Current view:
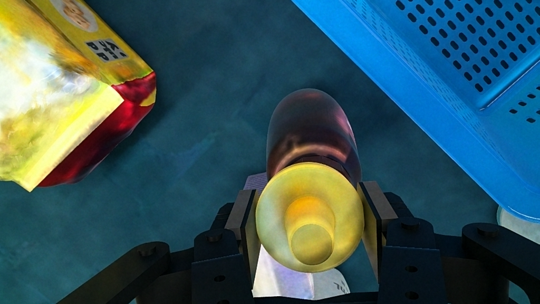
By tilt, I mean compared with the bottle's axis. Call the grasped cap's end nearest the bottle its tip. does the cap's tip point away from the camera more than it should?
yes
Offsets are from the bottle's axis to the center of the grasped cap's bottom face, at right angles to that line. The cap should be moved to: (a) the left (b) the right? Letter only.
b
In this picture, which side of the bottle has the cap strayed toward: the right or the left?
It has strayed toward the left.
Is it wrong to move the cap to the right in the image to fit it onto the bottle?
No
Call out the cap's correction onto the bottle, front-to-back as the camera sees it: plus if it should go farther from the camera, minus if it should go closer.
+1.9 mm
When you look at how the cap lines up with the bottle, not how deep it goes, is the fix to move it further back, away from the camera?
Yes
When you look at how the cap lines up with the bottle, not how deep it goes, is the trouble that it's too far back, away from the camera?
No
